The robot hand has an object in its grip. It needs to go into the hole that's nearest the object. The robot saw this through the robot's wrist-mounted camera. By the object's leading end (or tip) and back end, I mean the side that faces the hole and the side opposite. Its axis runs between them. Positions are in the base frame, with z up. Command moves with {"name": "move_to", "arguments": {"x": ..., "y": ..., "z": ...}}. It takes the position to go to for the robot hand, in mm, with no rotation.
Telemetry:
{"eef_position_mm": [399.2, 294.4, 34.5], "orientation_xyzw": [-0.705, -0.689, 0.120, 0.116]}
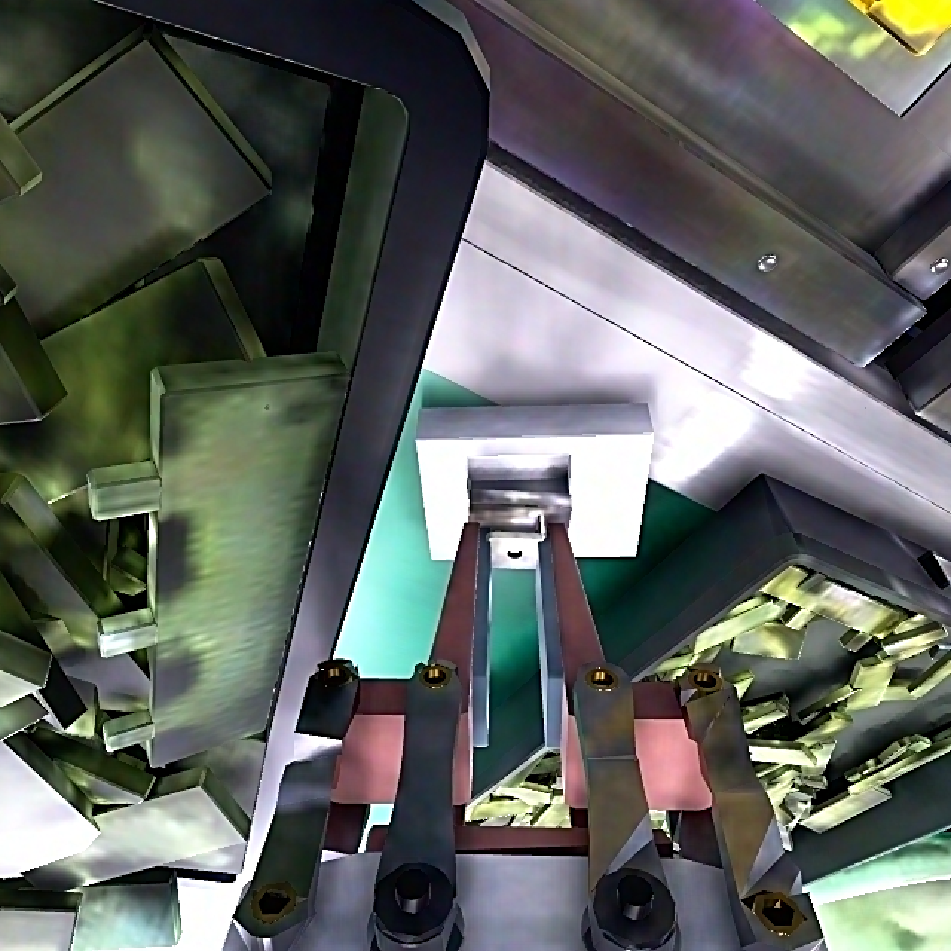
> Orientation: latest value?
[-0.705, -0.689, 0.120, 0.116]
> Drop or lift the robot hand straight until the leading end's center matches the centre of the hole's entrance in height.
{"name": "move_to", "arguments": {"x": 399.2, "y": 294.4, "z": 24.1}}
